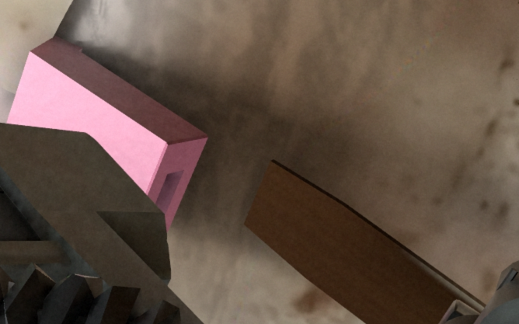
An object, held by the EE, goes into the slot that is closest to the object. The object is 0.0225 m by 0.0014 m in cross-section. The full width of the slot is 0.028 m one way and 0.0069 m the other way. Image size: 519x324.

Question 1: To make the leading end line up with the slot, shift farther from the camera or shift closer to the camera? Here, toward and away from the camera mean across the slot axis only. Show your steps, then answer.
Leading end at (258, 192), slot at (155, 220)
Gap along the axis ≈ 19.6 mm
Pushed straight in, it lands at (193, 149)
Its miss has a component of 10.3 px closer to the camera
Scale that way ≈ 1.8 px/mm
Offset = 10.3 / 1.8 = 5.7 mm
Final answer: farther
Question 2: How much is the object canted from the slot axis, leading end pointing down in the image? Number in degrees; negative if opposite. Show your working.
Leading end at (258, 192)
30 mm back along its center line: (358, 266)
If it were straight, that would be at (362, 261)
The difference has a component of 6.4 px down in the image
At about 4.41 px/mm, that's 6.4 / 4.41 = 1.5 mm
Its rear end leans asin(1.5 / 30) = 3° that way, so its leading end points up in the image
Final answer: -3
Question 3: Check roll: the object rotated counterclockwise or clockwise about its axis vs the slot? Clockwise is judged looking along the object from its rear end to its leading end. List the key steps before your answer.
Across its leading end, its midline runs from (245, 223) to (272, 159)
Matched to the slot, that would run from (241, 225) to (276, 158)
So it's rolled about 10° counterclockwise
Final answer: counterclockwise
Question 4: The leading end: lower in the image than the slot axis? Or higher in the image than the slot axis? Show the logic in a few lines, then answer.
Leading end at (258, 192), slot at (155, 220)
Gap along the axis ≈ 19.6 mm
Pushed straight in, it lands at (193, 149)
Its miss has a component of 79.8 px up in the image
Scale that way ≈ 4.16 px/mm
Offset = 79.8 / 4.16 = 19.2 mm
Final answer: higher
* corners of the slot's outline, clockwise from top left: (167, 173), (184, 169), (144, 263), (127, 269)
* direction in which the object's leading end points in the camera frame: [-0.79, -0.57, 0.22]
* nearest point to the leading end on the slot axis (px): (218, 263)
